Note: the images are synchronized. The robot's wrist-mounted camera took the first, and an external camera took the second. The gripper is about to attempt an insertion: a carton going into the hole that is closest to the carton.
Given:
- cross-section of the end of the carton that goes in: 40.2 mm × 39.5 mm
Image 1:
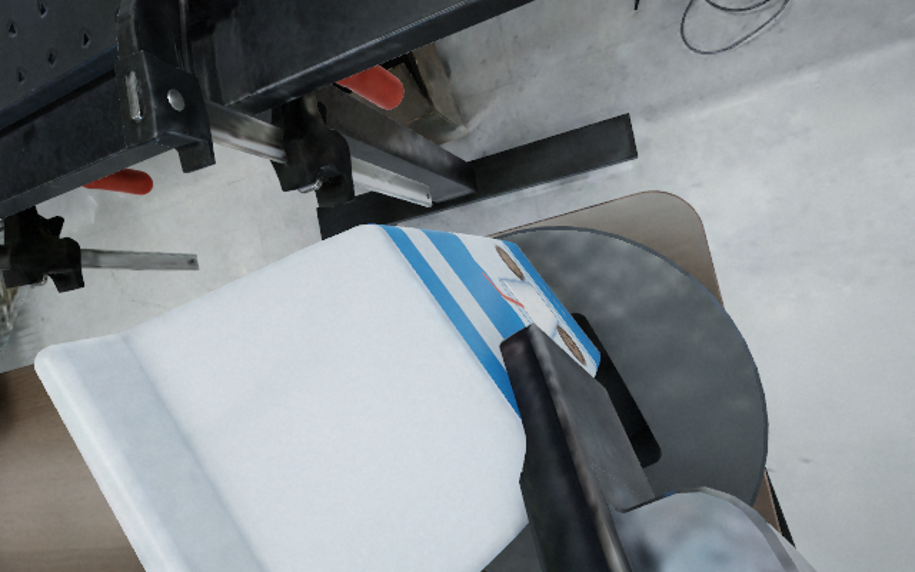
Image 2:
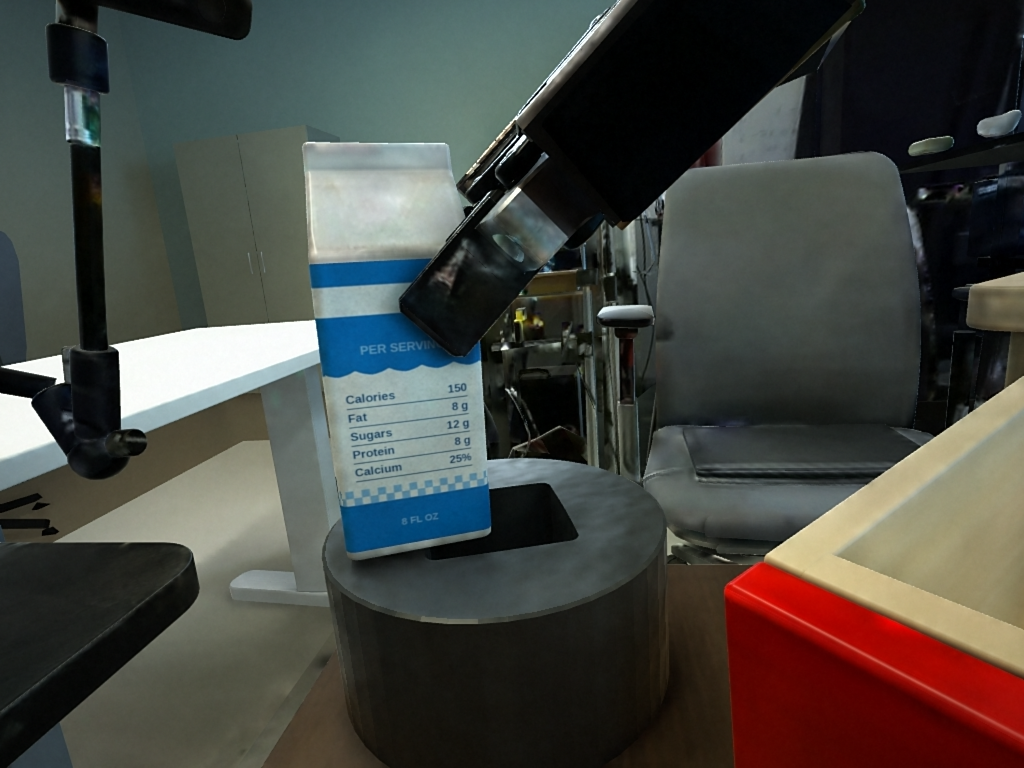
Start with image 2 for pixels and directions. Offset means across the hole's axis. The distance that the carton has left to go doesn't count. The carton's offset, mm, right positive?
-24 mm
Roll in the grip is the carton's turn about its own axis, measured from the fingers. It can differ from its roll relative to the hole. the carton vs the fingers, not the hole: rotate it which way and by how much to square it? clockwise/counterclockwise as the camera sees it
clockwise, 3.7°
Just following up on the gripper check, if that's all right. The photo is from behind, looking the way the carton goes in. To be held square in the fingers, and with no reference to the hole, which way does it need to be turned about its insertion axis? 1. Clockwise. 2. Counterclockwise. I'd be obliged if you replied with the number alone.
1
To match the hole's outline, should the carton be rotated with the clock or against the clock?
with
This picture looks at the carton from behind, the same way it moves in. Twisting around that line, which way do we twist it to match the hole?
Clockwise.
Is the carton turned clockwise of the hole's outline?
No.
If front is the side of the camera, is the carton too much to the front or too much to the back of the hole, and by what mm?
Too much to the front, 1 mm.
